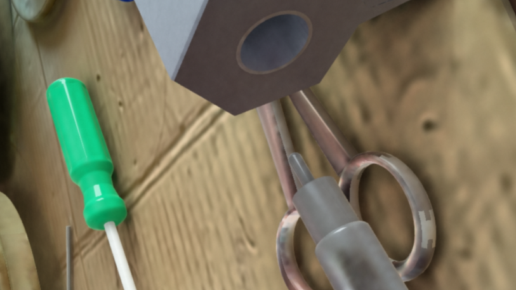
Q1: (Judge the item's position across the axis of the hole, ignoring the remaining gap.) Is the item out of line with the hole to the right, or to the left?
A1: left
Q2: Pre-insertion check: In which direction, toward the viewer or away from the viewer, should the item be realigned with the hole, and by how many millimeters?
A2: Toward the viewer, 3.2 mm
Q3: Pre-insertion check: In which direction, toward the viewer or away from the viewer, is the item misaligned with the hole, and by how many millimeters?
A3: Away from the viewer, 3.2 mm
